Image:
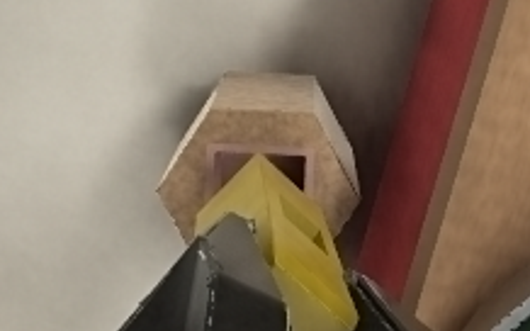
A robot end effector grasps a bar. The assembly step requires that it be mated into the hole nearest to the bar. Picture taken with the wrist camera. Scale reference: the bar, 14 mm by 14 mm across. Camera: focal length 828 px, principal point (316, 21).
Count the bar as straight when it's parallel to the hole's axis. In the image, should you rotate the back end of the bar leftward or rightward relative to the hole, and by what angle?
Leftward, 6°
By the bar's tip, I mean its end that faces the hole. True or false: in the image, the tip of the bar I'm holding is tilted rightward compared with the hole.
False
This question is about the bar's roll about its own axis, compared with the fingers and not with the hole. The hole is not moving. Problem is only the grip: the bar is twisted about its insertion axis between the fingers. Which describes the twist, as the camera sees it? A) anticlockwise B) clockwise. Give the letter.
B
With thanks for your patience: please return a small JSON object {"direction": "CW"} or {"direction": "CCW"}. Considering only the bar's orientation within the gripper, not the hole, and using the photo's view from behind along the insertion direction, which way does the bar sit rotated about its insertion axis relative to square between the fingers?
{"direction": "CW"}
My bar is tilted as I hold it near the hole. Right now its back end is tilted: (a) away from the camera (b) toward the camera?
b
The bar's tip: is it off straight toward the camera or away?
Away, by 3°.
